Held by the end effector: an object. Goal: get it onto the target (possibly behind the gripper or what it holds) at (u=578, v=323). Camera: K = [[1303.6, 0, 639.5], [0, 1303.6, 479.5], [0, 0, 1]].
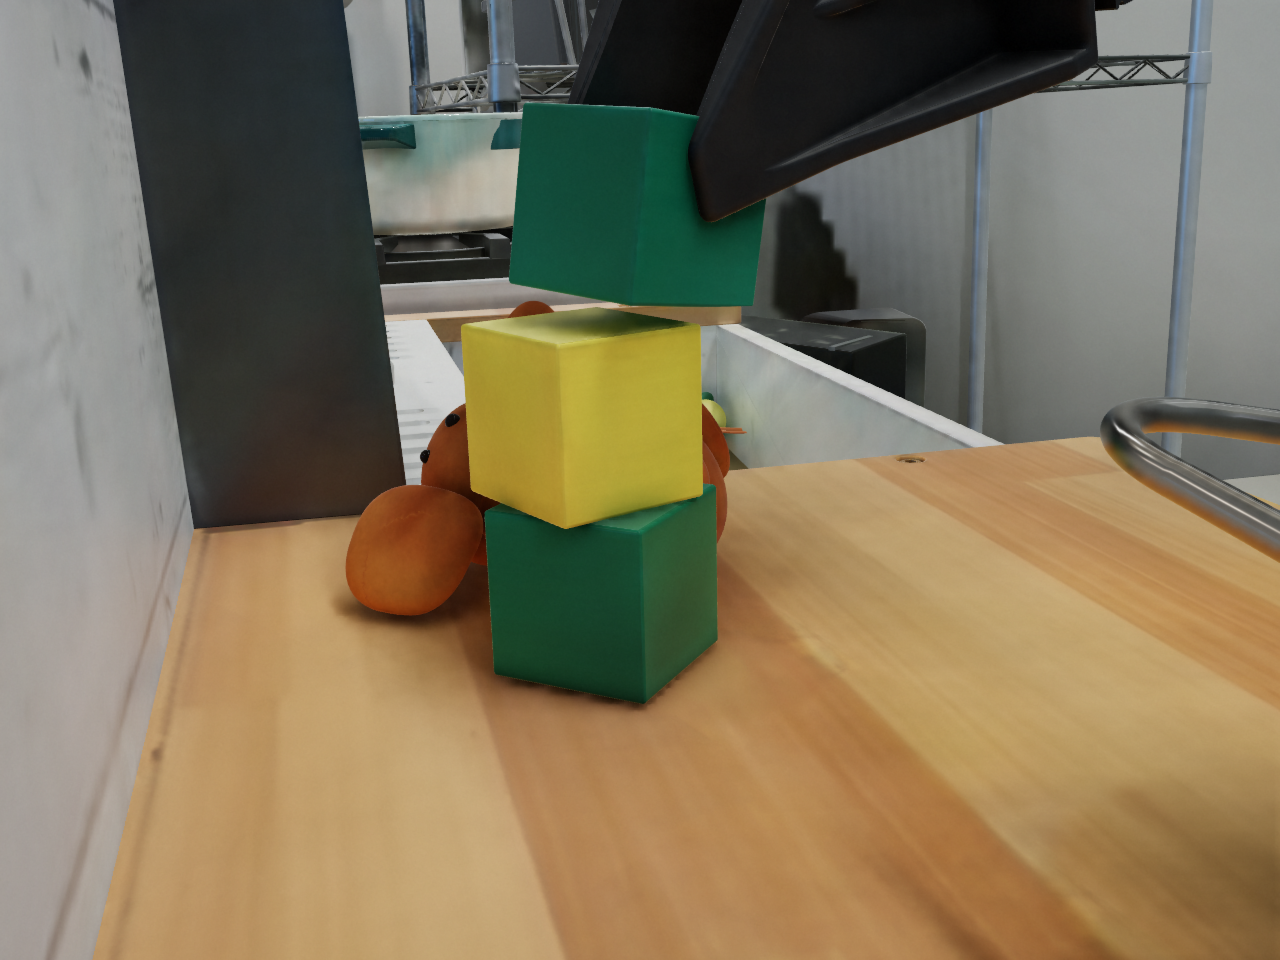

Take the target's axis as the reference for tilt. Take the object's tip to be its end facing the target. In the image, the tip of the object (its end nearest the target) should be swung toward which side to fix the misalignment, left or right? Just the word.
right

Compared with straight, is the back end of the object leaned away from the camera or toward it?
Away from the camera

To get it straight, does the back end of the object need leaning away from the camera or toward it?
Toward the camera

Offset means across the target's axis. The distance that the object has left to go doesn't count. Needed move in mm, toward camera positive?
2 mm

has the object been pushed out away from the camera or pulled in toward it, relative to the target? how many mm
pushed out away from the camera, 2 mm

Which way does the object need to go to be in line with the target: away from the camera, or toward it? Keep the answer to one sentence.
It needs to go toward the camera.

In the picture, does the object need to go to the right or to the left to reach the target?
It needs to go to the left.

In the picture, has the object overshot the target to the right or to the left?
It has overshot to the right.
